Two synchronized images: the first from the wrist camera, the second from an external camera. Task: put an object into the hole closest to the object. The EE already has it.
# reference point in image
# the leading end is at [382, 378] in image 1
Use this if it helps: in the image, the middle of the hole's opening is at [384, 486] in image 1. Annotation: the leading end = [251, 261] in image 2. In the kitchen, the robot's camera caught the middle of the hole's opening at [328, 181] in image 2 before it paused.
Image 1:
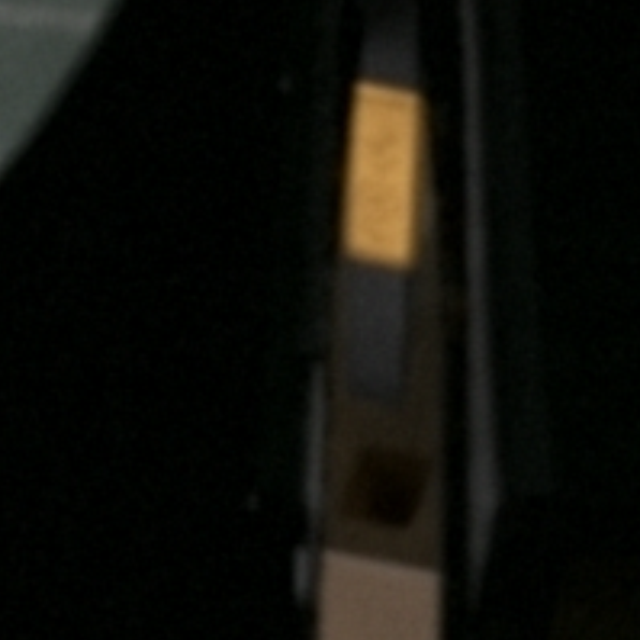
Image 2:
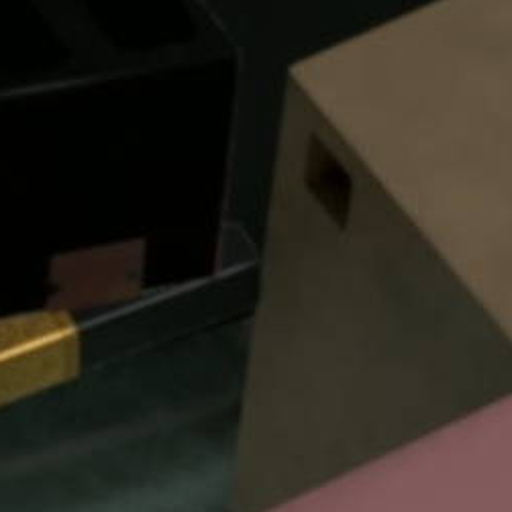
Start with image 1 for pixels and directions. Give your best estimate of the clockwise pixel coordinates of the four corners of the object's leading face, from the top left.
[360, 342], [423, 356], [404, 415], [339, 400]

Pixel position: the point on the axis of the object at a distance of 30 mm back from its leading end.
[394, 121]

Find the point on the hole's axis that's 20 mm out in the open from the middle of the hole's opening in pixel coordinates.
[360, 338]

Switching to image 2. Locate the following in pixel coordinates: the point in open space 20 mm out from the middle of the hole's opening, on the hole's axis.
[133, 269]

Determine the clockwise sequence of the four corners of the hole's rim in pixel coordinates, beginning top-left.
[310, 127], [354, 179], [345, 235], [302, 183]

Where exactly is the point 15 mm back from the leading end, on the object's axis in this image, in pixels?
[95, 320]

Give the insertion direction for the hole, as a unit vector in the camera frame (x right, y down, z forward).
[0.83, -0.38, 0.41]

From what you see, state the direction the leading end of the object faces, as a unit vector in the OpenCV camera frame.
[0.89, -0.34, 0.31]

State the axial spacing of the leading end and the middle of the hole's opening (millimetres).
8 mm

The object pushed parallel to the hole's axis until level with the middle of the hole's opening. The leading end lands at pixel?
[328, 226]

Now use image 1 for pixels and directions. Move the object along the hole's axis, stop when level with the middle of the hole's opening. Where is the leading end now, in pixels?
[390, 435]

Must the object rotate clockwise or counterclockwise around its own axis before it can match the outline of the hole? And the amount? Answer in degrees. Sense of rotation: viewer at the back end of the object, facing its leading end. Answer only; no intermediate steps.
clockwise, 2°

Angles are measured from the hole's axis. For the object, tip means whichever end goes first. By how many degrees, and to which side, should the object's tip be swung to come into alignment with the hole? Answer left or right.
7 degrees, right

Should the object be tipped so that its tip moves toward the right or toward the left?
Its tip should move toward the right.

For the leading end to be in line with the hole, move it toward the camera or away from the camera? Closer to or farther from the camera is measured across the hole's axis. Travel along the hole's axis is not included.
toward

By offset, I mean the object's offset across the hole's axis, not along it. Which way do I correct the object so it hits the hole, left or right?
left

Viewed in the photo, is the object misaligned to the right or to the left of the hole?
Right
